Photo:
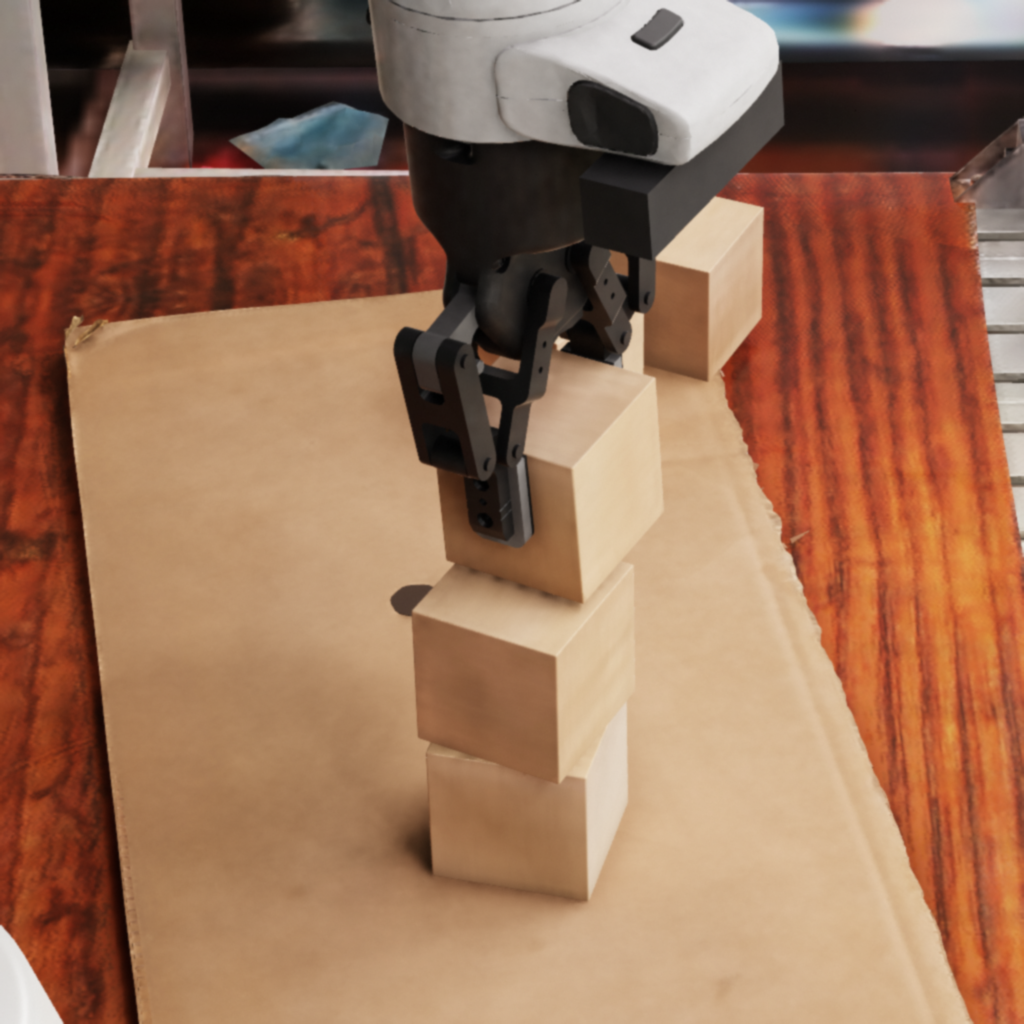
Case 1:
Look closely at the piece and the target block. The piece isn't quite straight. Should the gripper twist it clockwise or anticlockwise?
anticlockwise
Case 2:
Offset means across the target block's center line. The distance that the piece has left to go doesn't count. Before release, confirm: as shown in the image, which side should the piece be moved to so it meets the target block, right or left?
Left
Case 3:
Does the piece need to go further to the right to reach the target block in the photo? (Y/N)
N
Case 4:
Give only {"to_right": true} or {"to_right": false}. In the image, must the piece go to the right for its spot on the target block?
{"to_right": false}
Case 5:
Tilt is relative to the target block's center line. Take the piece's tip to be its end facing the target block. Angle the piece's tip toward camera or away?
toward
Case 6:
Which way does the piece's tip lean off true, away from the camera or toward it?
Away
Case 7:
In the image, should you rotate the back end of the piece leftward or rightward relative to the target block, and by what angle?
Rightward, 3°
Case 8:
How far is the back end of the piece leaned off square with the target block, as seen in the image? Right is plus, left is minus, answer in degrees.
-3°
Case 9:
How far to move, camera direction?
25 mm toward the camera.
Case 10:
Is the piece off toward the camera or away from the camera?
away from the camera
